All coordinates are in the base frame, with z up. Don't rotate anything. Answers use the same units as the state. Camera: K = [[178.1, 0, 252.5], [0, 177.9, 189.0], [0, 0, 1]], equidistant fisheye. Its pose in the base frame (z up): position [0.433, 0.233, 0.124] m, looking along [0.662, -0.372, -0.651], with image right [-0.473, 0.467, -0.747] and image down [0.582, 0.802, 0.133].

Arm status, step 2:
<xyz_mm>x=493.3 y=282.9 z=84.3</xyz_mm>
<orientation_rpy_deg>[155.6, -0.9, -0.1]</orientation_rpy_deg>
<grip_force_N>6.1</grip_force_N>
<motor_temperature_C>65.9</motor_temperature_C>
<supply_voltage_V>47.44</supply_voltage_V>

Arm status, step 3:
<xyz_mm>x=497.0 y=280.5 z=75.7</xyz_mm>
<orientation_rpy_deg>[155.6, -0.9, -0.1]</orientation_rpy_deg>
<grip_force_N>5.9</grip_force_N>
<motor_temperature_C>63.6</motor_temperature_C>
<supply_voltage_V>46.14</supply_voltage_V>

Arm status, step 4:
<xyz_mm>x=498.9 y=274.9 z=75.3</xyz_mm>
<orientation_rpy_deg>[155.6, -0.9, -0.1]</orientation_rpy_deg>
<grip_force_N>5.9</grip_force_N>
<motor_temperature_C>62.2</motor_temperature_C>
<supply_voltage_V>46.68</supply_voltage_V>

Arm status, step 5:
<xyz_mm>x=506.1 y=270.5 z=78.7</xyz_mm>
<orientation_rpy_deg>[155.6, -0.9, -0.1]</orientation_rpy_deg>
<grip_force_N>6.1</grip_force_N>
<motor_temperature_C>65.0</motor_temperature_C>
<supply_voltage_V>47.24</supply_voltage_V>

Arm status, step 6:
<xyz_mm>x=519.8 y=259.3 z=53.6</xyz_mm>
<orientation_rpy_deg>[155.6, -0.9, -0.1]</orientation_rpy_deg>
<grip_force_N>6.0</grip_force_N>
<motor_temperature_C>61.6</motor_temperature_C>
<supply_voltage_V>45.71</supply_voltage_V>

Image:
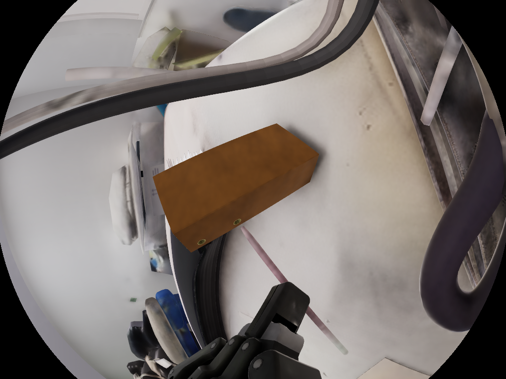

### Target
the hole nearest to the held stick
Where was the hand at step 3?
x=497.0 y=280.5 z=75.7
